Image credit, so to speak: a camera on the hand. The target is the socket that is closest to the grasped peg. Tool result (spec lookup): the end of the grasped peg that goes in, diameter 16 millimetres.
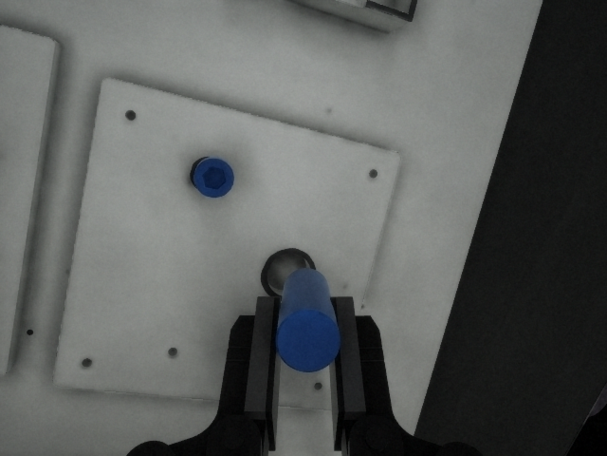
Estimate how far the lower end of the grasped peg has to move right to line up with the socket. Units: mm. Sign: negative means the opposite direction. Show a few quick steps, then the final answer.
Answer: Leading end at (306, 290), socket at (289, 275)
Gap along the axis ≈ 18.9 mm
Pushed straight in, it lands at (294, 274)
Its miss has a component of 5.1 px right
Scale that way ≈ 2.52 px/mm
Offset = 5.1 / 2.52 = 2.0 mm
Answer: -2.0
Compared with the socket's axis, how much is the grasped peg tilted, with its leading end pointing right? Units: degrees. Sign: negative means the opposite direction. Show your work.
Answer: Leading end at (306, 290)
50 mm back along its center line: (306, 341)
If it were straight, that would be at (354, 355)
The difference has a component of 46.3 px left
At about 3.88 px/mm, that's 46.3 / 3.88 = 11.9 mm
Its rear end leans asin(11.9 / 50) = 14° that way, so its leading end points right
Answer: 14
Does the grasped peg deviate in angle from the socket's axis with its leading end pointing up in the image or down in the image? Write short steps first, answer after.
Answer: Leading end at (306, 290)
50 mm back along its center line: (306, 341)
If it were straight, that would be at (354, 355)
The difference has a component of 16.0 px up in the image
At about 3.74 px/mm, that's 16.0 / 3.74 = 4.3 mm
Its rear end leans asin(4.3 / 50) = 5° that way, so its leading end points down in the image
Answer: Down
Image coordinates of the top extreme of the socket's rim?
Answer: (289, 253)
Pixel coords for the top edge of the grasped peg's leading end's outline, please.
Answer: (306, 267)
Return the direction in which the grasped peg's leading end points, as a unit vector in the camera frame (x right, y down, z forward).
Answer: [0.00, -0.12, 0.99]
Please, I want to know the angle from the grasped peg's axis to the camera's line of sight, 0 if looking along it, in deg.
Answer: 14
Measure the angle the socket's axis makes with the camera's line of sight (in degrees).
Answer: 21
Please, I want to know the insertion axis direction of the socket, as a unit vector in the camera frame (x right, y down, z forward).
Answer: [-0.24, -0.20, 0.95]
